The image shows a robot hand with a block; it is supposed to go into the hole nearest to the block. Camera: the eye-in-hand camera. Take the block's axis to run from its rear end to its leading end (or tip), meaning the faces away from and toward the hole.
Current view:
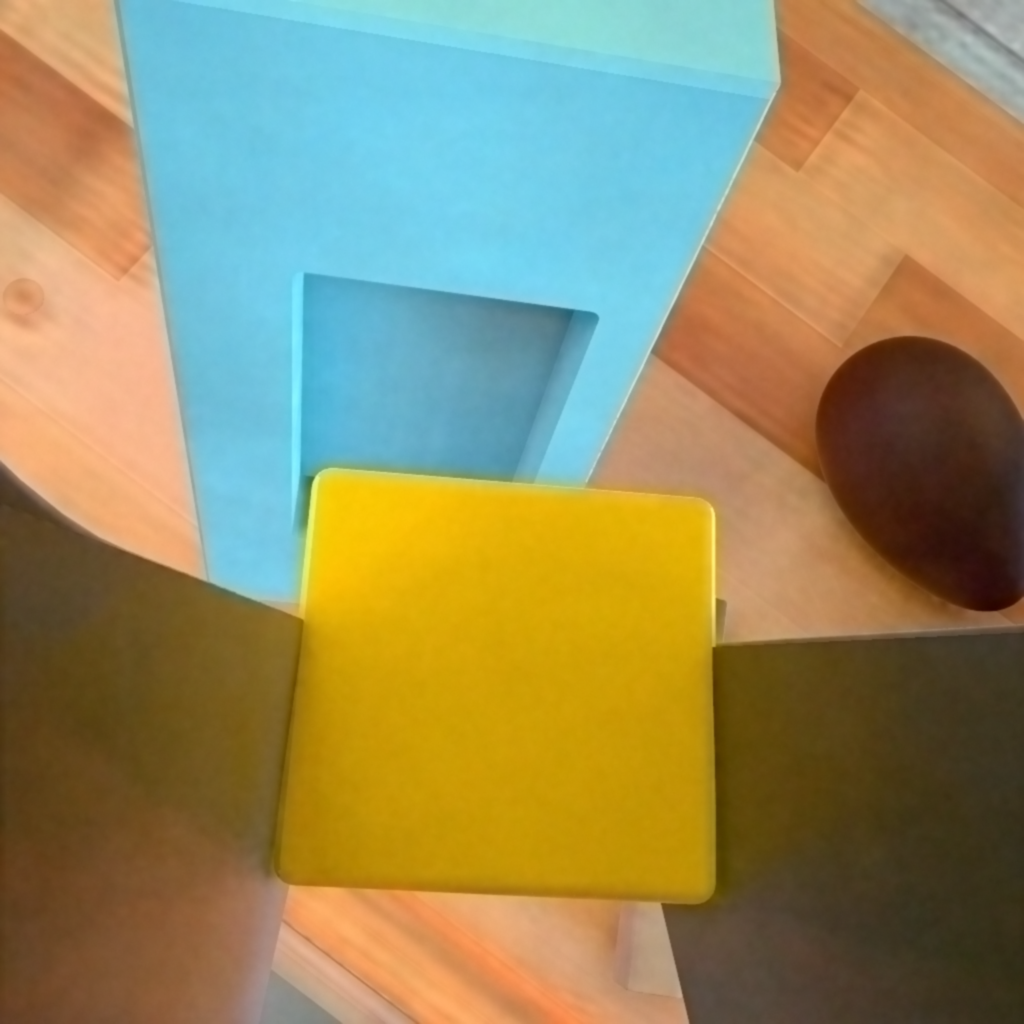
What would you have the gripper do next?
Tilt the block's rear end 10° closer to the camera, pivoting on its leading end. Roll it 3° clockwise, as seen from its rear end. Shift the block 0.0077 m left and 0.0248 m farther from the camera. Then guide it straight in.
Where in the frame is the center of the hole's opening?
(419, 444)
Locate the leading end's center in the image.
(481, 575)
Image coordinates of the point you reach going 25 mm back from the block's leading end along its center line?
(466, 849)
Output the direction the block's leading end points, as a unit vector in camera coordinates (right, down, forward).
[0.05, -0.96, 0.29]
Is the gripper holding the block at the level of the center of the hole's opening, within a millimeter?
No
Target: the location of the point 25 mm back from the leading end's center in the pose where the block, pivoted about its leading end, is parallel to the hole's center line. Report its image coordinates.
(466, 843)
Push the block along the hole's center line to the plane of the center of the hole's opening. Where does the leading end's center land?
(495, 333)
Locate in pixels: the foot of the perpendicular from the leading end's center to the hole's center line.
(400, 658)
